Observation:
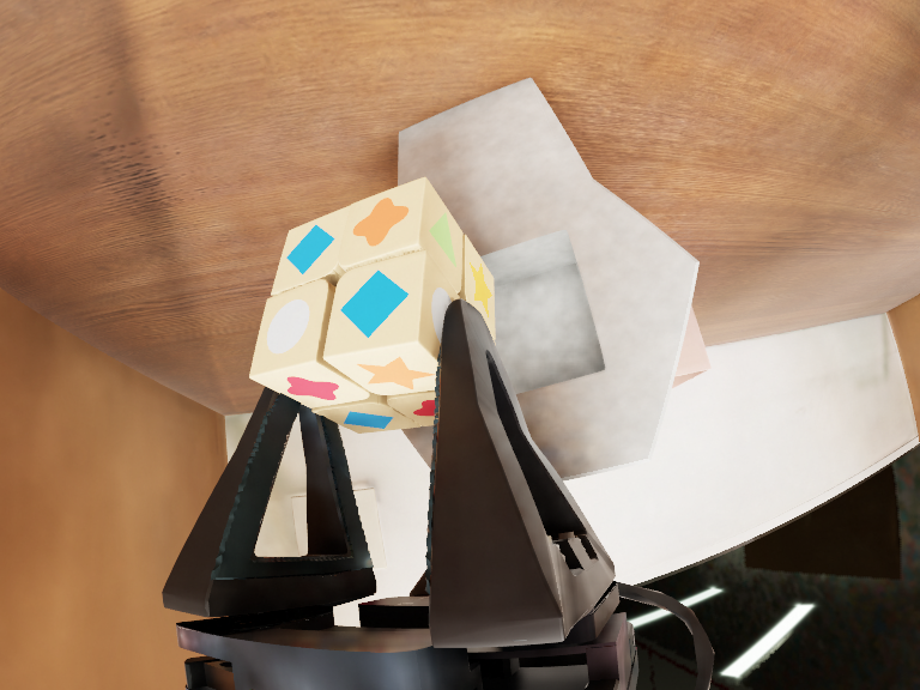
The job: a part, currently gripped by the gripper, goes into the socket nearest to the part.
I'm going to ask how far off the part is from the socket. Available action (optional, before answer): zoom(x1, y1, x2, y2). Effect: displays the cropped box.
zoom(360, 80, 830, 550)
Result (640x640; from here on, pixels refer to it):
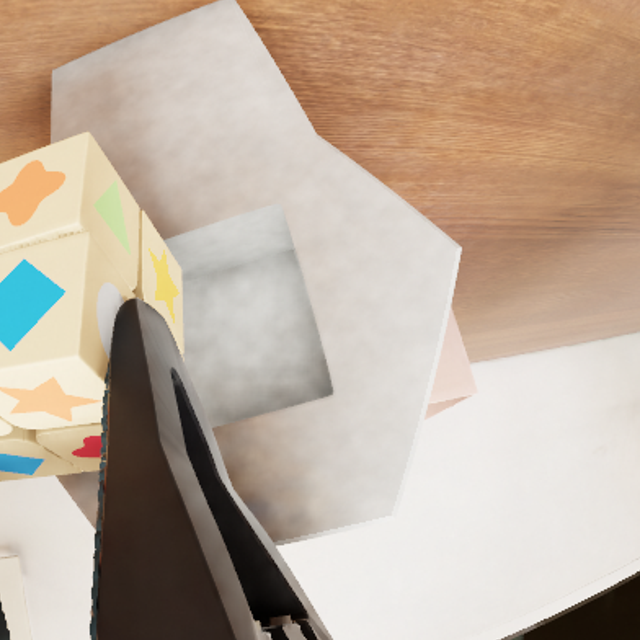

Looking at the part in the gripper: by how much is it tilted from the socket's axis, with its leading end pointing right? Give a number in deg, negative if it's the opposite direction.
1.5

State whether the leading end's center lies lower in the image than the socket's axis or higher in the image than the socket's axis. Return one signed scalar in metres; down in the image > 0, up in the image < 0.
0.0141

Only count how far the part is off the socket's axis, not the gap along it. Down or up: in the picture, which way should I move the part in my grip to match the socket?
up

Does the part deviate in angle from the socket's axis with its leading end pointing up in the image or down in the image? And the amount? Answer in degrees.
12.7° down

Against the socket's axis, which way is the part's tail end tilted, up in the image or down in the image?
Up

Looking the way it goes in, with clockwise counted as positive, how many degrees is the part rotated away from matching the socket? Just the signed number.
+5.3

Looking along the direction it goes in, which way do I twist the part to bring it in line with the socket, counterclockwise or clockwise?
Twist it 5.3° counterclockwise.

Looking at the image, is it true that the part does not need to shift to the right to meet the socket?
No

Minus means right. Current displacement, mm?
26.3 mm

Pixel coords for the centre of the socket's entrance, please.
(208, 322)

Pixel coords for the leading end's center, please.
(89, 375)

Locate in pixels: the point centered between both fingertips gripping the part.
(22, 345)

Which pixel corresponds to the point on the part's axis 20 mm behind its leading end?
(46, 337)

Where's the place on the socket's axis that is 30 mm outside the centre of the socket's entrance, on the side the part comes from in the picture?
(166, 282)

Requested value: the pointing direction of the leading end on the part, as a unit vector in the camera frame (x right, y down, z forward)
[0.41, 0.43, 0.81]

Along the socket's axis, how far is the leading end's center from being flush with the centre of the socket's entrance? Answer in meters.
0.0133 m

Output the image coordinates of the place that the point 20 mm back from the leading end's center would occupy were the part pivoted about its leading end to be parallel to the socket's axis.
(46, 356)

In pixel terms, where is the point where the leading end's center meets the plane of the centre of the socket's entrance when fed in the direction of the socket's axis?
(112, 385)
